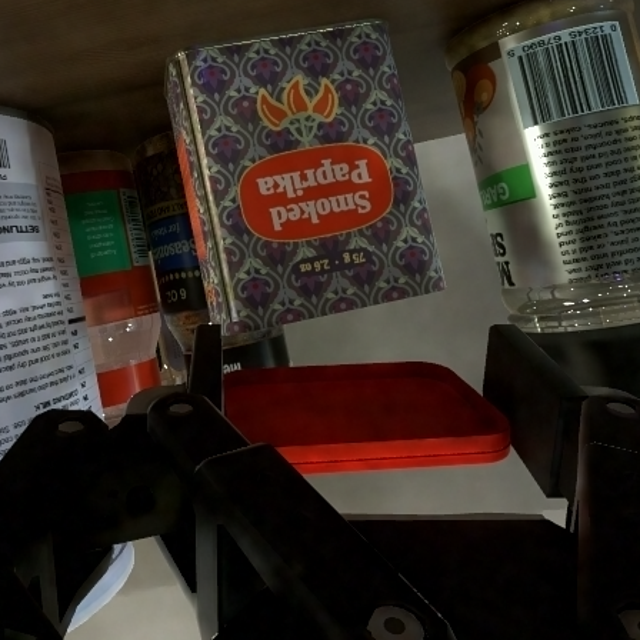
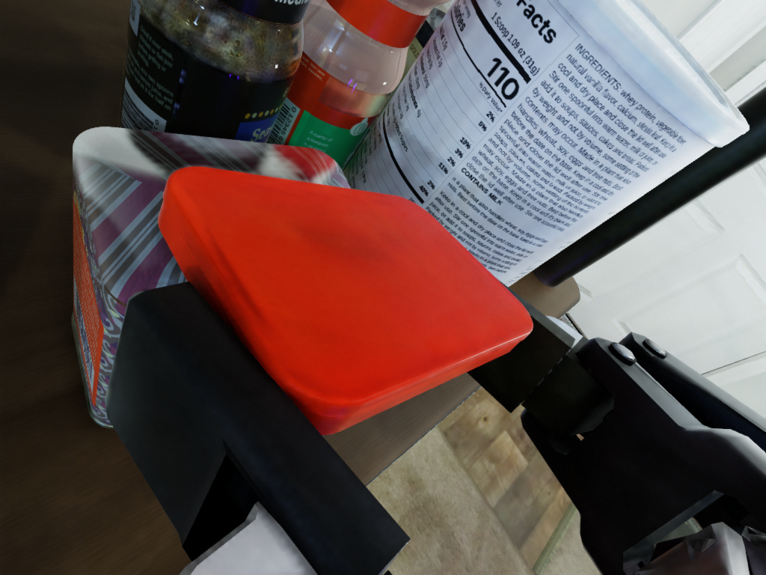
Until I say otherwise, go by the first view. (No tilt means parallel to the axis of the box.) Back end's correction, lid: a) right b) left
a
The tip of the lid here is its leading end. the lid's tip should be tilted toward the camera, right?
no
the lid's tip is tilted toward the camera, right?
yes
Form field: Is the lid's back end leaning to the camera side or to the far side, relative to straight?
The back end leans 13° to the far side.
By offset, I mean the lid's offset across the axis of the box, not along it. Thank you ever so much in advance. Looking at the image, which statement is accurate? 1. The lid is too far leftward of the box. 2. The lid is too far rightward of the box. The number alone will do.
2
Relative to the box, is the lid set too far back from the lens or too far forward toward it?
Too far forward toward the lens, 32.3 mm.
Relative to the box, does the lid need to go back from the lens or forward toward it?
Back from the lens, 32.3 mm.
